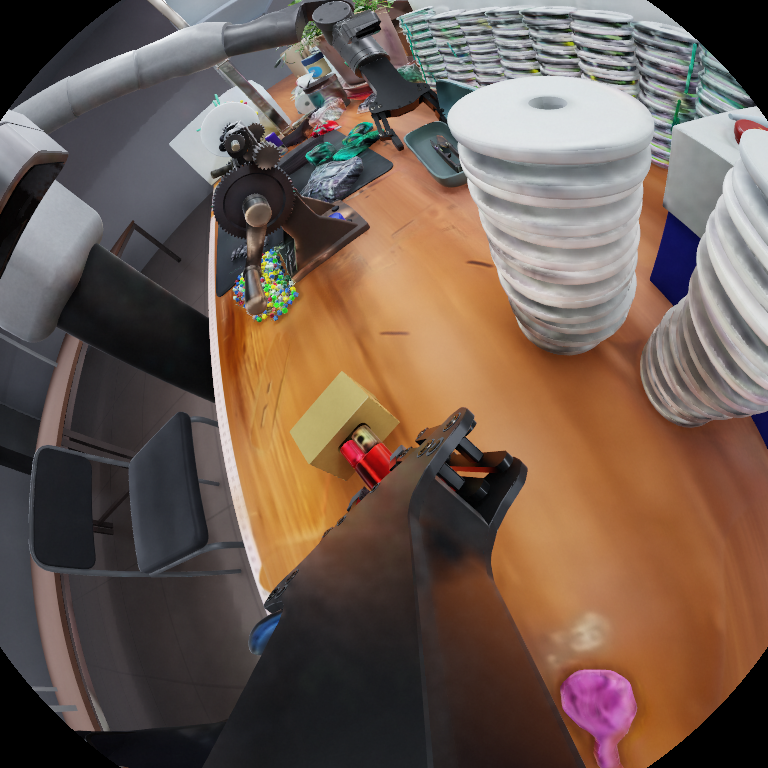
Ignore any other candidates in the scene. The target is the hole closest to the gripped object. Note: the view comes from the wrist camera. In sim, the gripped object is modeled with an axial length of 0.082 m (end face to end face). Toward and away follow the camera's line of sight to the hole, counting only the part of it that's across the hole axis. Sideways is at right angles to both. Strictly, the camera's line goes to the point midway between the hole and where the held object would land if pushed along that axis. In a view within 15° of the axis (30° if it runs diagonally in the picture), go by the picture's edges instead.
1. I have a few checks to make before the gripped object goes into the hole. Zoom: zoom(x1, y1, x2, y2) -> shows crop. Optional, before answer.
zoom(280, 370, 390, 480)
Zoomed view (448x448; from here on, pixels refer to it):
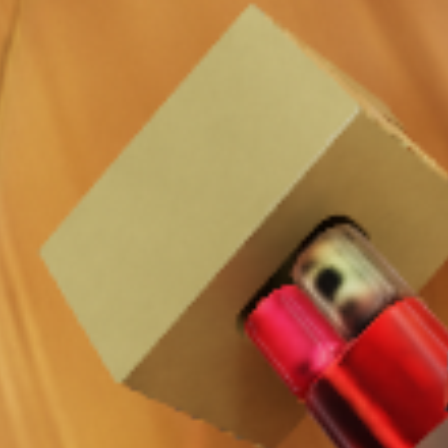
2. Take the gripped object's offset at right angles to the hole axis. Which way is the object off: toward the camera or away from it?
Toward the camera, 2 mm.
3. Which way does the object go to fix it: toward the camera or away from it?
Away from the camera, 2 mm.
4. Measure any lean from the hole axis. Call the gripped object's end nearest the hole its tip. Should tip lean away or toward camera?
away
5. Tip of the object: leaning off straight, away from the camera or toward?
Toward
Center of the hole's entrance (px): [304, 284]
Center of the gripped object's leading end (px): [300, 279]
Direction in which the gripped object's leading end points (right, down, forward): [-0.56, -0.51, 0.65]
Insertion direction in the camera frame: [-0.54, -0.45, 0.71]
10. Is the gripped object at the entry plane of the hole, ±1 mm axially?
Yes
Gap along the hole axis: 1 mm
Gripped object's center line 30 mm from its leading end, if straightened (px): [417, 414]
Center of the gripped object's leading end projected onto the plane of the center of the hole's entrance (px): [298, 276]
